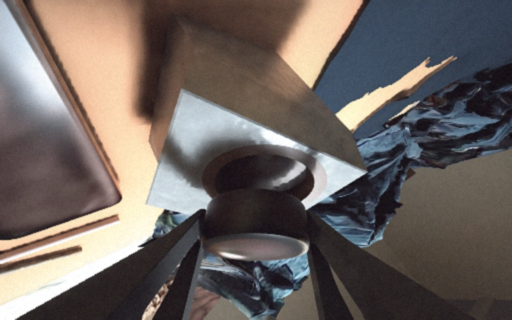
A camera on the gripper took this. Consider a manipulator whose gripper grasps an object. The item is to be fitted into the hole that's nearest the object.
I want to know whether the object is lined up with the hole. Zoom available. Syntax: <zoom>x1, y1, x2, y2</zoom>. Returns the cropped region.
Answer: <zoom>170, 80, 390, 300</zoom>
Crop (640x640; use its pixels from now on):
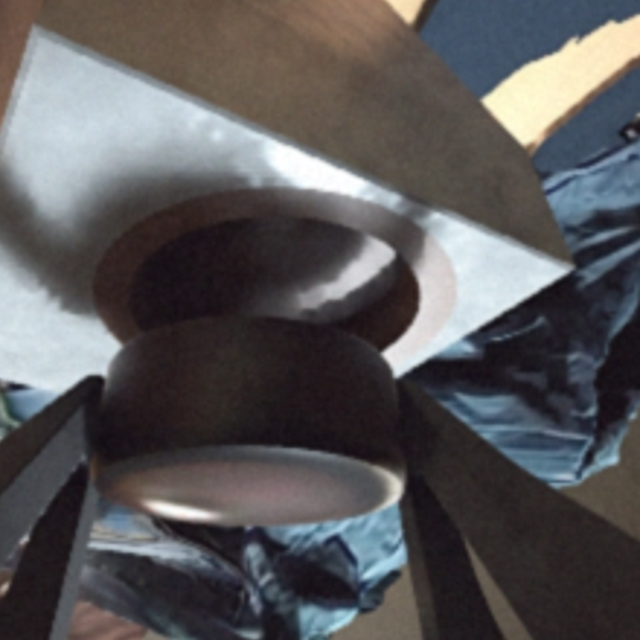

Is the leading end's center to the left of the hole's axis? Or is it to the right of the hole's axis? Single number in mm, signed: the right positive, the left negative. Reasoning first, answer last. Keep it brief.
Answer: Leading end at (250, 383), hole at (273, 312)
Gap along the axis ≈ 10.2 mm
Pushed straight in, it lands at (251, 336)
Its miss has a component of 22.2 px to the left
Scale that way ≈ 5.1 px/mm
Offset = 22.2 / 5.1 = 4.4 mm
Answer: -4.4

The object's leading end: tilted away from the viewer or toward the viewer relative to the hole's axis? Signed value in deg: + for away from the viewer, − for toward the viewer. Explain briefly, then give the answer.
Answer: Leading end at (250, 383)
20 mm back along its center line: (248, 494)
If it were straight, that would be at (248, 492)
The difference has a component of 2.3 px away from the viewer
At about 1.88 px/mm, that's 2.3 / 1.88 = 1.2 mm
Its back end leans asin(1.2 / 20) = 3° that way, so its leading end points toward the viewer
Answer: -3

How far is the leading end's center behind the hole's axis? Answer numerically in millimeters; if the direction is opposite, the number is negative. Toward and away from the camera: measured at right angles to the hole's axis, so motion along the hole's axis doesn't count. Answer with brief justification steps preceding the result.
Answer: Leading end at (250, 383), hole at (273, 312)
Gap along the axis ≈ 10.2 mm
Pushed straight in, it lands at (251, 336)
Its miss has a component of 24.4 px away from the viewer
Scale that way ≈ 2.71 px/mm
Offset = 24.4 / 2.71 = 9.0 mm
Answer: 9.0

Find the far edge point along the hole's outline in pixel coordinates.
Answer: (271, 378)

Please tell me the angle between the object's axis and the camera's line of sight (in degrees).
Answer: 67°

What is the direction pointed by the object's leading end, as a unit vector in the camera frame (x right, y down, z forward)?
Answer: [0.02, -0.80, 0.60]

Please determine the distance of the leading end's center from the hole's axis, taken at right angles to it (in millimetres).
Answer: 10.0 mm
